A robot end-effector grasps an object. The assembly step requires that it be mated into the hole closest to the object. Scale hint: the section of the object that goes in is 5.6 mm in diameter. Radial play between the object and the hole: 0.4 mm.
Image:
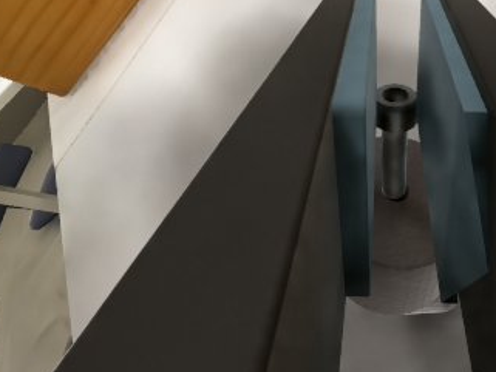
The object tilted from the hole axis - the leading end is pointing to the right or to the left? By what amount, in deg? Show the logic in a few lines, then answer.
Leading end at (393, 190)
20 mm back along its center line: (394, 119)
If it were straight, that would be at (402, 127)
The difference has a component of 9.2 px to the left
At about 4.86 px/mm, that's 9.2 / 4.86 = 1.9 mm
Its back end leans asin(1.9 / 20) = 5° that way, so its leading end points to the right
=> 5° right

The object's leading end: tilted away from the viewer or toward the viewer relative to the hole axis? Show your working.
Leading end at (393, 190)
20 mm back along its center line: (394, 119)
If it were straight, that would be at (402, 127)
The difference has a component of 7.2 px away from the viewer
At about 3.41 px/mm, that's 7.2 / 3.41 = 2.1 mm
Its back end leans asin(2.1 / 20) = 6° that way, so its leading end points toward the viewer
=> Toward

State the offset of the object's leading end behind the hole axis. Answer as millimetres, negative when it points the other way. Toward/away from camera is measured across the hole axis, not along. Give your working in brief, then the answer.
Leading end at (393, 190), hole at (395, 189)
Gap along the axis ≈ 2.6 mm
Pushed straight in, it lands at (392, 197)
Its miss has a component of 8.3 px toward the viewer
Scale that way ≈ 3.69 px/mm
Offset = 8.3 / 3.69 = 2.2 mm
=> -2.2

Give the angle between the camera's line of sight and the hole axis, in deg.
37
